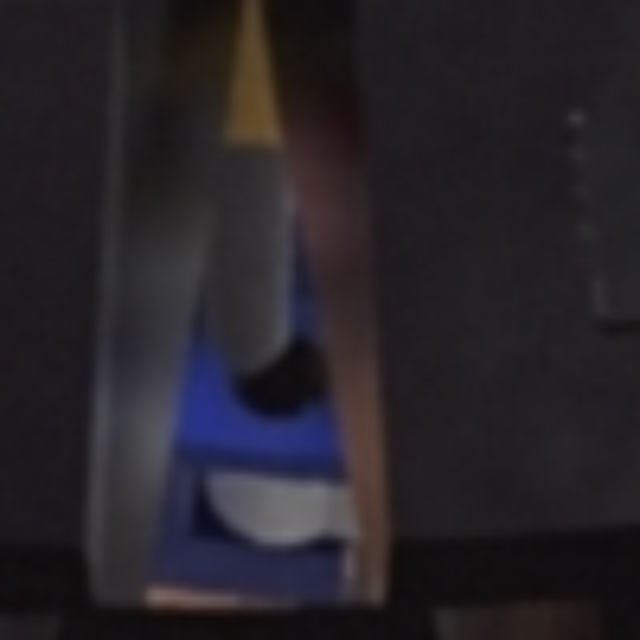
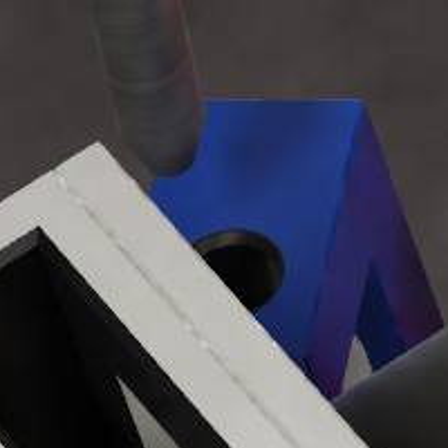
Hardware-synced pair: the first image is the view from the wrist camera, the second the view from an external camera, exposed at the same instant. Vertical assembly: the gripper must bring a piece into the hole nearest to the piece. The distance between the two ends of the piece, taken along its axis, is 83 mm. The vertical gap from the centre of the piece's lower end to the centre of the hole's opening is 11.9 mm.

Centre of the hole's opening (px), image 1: (279, 375)
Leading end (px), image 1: (248, 354)
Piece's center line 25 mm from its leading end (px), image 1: (245, 229)
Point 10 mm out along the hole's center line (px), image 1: (277, 342)
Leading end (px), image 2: (170, 158)
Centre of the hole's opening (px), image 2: (226, 276)
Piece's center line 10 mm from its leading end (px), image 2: (151, 77)
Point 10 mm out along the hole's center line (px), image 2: (196, 197)
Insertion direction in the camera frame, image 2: [0.17, 0.59, 0.79]
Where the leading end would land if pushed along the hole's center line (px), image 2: (206, 254)
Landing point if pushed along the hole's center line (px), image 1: (251, 392)

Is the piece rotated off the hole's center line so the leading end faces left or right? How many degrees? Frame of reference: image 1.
1° left

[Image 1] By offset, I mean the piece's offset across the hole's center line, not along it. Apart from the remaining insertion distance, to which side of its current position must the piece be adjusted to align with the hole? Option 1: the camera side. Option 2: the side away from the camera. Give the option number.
2

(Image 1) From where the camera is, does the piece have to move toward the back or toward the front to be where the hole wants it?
back

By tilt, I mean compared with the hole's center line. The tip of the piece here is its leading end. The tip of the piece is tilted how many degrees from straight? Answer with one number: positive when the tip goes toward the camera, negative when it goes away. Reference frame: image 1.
+6°

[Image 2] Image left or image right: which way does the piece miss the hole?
Image left

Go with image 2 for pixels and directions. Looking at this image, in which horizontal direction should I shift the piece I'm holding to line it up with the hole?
To the right.
